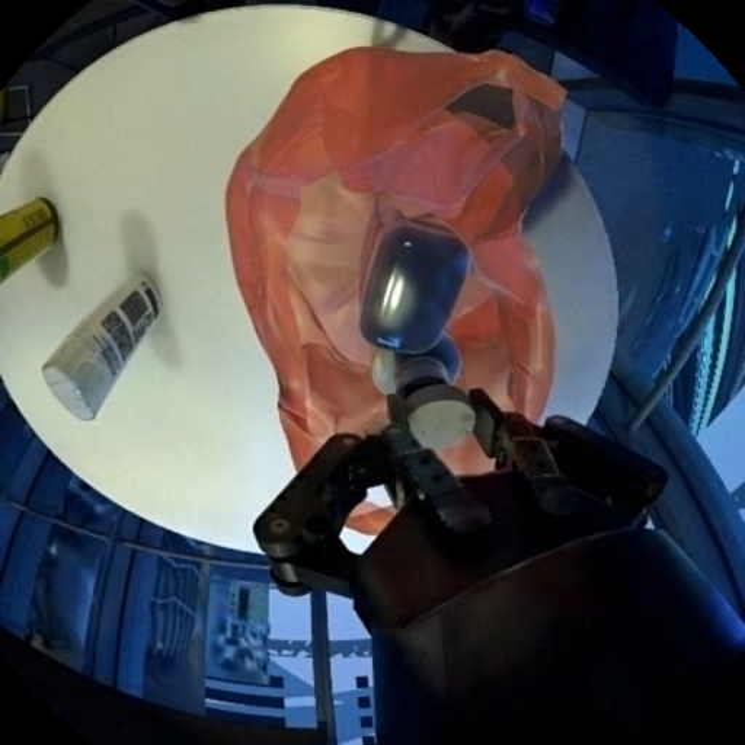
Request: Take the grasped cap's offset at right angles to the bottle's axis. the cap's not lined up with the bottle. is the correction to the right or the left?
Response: to the left

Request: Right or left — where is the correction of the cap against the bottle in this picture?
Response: Left

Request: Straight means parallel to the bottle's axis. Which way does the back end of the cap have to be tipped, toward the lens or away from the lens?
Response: Away from the lens
